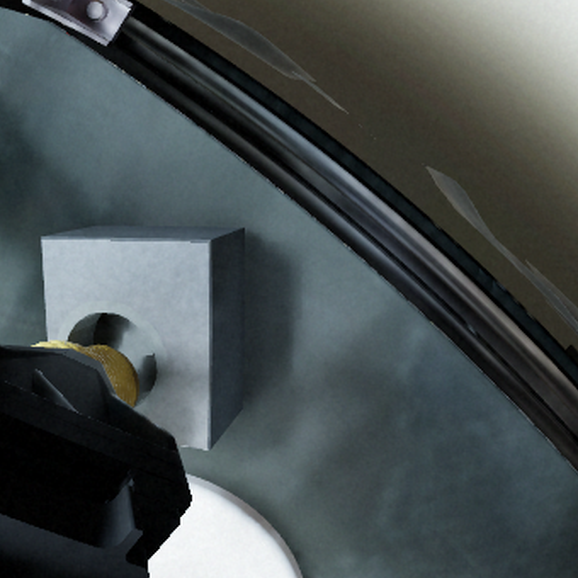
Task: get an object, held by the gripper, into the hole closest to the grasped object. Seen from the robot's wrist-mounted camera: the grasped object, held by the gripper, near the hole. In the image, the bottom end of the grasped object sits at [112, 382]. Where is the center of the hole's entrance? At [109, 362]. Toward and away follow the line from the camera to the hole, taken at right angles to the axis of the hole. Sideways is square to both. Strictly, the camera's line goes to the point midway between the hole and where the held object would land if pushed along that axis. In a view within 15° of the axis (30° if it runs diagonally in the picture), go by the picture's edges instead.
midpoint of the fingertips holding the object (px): [55, 402]
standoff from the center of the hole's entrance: 2.6 mm
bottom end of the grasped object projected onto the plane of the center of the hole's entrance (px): [115, 380]
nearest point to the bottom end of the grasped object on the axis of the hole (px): [105, 364]
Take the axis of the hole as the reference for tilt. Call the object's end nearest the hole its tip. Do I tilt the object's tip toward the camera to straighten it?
No.
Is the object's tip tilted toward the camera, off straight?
Yes.
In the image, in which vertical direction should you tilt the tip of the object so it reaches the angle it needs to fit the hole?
Up
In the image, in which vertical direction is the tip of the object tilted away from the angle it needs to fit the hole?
Down
